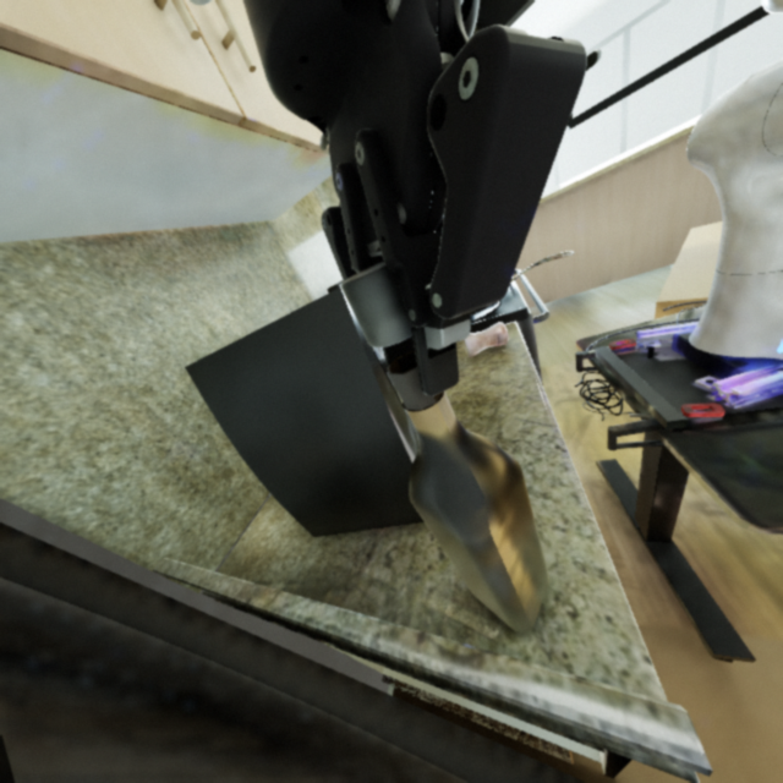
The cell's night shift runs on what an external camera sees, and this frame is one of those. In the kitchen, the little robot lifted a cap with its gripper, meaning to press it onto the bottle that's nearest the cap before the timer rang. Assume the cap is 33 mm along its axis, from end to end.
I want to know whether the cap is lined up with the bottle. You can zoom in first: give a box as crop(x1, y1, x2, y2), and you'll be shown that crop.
crop(320, 250, 470, 400)
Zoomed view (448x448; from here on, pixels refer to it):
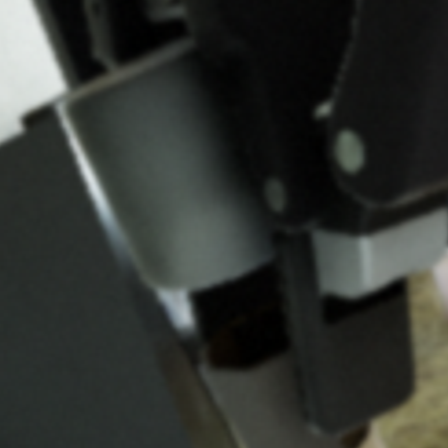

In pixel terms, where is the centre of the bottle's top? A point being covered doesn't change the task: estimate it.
(258, 335)

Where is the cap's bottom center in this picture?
(225, 250)

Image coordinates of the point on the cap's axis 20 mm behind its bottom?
(181, 141)

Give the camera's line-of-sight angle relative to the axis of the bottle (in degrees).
67

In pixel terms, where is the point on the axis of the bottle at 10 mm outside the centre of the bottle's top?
(237, 289)

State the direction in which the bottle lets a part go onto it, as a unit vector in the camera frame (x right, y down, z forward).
[0.42, 0.78, 0.47]

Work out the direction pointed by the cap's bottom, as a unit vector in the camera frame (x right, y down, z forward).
[0.37, 0.78, 0.51]

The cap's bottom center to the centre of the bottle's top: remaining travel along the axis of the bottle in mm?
17 mm

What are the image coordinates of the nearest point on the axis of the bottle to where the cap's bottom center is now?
(221, 255)

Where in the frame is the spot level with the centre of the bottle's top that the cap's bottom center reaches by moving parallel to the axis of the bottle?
(262, 330)

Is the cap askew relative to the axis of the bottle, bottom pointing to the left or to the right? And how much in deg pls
3 deg left

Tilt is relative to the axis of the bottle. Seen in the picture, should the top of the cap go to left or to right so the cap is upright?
left

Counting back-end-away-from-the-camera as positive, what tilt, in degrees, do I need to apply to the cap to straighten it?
3 degrees
